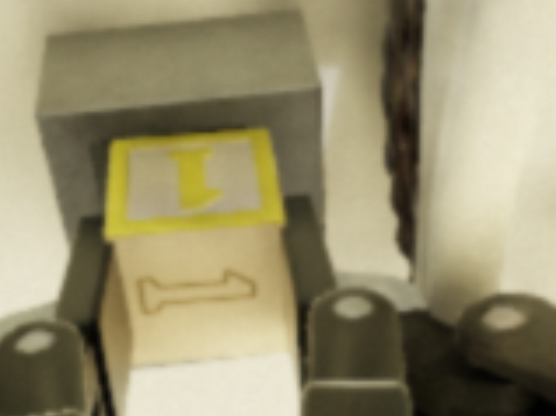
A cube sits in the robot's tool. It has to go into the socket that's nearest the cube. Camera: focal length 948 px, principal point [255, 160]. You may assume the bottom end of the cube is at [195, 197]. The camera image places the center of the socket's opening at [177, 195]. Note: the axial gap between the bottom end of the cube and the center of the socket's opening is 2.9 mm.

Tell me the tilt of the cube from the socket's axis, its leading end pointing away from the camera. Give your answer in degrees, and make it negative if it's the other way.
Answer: 4

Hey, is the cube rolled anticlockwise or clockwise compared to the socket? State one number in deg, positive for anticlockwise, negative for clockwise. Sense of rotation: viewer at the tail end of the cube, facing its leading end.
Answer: -2

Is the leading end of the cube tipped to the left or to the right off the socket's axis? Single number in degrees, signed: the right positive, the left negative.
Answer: 1

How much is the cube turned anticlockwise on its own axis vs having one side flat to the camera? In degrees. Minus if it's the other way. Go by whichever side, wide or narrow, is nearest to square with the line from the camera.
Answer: 2

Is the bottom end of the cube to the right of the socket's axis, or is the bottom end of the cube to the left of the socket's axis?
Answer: Right

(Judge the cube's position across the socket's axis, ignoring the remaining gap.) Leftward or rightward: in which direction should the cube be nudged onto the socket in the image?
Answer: Leftward

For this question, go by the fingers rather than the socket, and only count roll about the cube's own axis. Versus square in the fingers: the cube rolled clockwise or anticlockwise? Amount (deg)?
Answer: 1° clockwise
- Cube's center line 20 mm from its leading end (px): [198, 261]
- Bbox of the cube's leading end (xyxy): [109, 125, 273, 262]
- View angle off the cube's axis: 36°
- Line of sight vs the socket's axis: 40°
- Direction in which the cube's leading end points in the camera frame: [-0.08, -0.55, 0.83]
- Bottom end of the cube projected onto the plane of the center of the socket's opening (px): [194, 188]
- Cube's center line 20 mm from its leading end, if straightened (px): [200, 267]
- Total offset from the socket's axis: 4 mm
